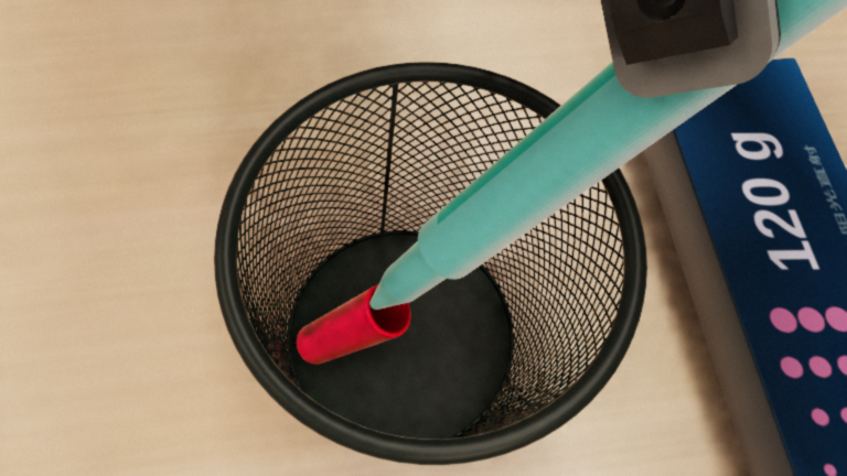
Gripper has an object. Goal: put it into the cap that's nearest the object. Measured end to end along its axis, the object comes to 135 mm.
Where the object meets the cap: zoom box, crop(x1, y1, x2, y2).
crop(290, 200, 480, 390)
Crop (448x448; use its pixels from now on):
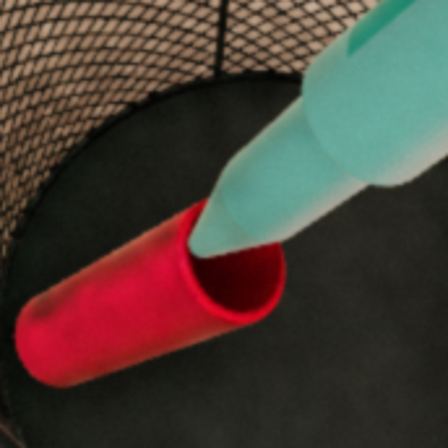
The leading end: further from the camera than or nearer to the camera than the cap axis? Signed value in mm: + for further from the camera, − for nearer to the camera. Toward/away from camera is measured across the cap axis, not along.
-7.4
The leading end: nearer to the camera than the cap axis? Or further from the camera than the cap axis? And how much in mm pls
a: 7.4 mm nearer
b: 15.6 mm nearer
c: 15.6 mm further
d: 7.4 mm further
a
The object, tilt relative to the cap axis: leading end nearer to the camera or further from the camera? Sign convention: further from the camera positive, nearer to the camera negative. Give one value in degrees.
2
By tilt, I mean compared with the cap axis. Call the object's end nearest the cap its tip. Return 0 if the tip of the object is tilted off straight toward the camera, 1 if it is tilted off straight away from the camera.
1
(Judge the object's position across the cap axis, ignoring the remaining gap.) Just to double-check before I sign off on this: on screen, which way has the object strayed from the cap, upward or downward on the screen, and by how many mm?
Upward, 3.1 mm
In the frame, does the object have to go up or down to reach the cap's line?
It has to go down in the frame.
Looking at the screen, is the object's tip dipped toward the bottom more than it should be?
Yes
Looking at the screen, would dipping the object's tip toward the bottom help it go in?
No
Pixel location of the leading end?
x=198, y=246
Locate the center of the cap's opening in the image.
x=235, y=258
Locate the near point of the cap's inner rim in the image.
x=195, y=277
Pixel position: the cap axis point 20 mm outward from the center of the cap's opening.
x=337, y=211
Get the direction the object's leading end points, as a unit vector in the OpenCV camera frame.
[-0.54, 0.45, 0.71]
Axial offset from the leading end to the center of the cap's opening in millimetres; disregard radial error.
3.5 mm
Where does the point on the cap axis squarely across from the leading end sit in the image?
x=252, y=250
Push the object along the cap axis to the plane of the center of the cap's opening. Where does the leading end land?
x=181, y=255
